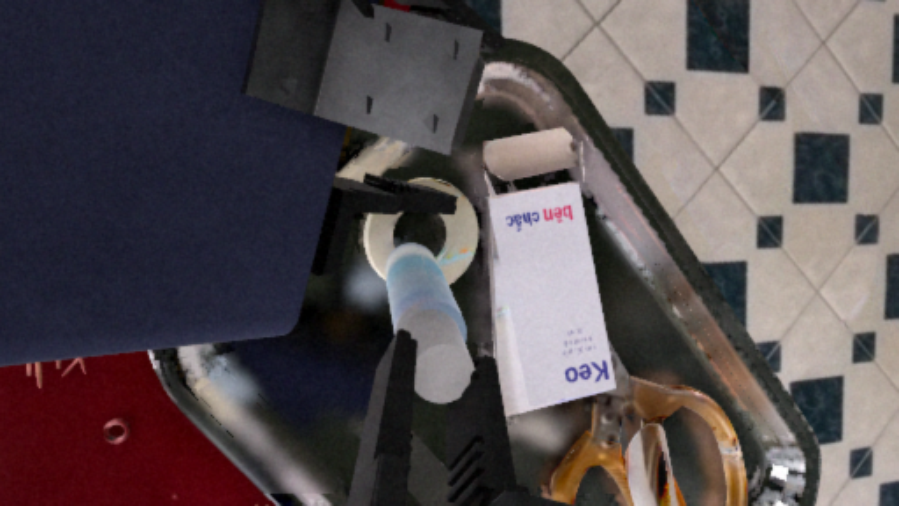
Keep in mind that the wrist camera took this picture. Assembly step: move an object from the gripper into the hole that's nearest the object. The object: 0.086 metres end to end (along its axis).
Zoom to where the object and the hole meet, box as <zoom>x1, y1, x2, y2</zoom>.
<zoom>290, 180, 480, 370</zoom>
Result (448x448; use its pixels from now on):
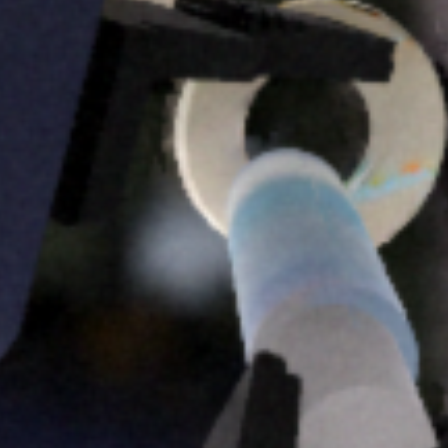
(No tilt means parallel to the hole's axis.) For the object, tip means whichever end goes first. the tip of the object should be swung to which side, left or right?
left
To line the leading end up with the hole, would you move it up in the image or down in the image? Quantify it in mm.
up, 13.0 mm
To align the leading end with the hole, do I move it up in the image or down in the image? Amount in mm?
up, 13.0 mm
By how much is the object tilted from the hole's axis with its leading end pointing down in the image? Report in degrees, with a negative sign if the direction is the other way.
-13
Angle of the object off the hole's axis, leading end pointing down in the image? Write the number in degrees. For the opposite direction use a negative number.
-13
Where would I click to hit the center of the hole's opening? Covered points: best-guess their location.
[318, 132]
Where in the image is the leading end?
[287, 208]
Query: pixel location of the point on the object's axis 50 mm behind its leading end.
[321, 323]
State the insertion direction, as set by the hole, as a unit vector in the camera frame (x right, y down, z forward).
[-0.25, -0.05, 0.97]
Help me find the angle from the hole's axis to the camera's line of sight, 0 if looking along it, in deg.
12°
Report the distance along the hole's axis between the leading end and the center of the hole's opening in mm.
Hard to tell from nearly end-on: probably 0 to 11 mm. A look from the side would settle it.
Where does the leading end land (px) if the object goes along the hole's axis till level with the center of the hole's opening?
[280, 205]
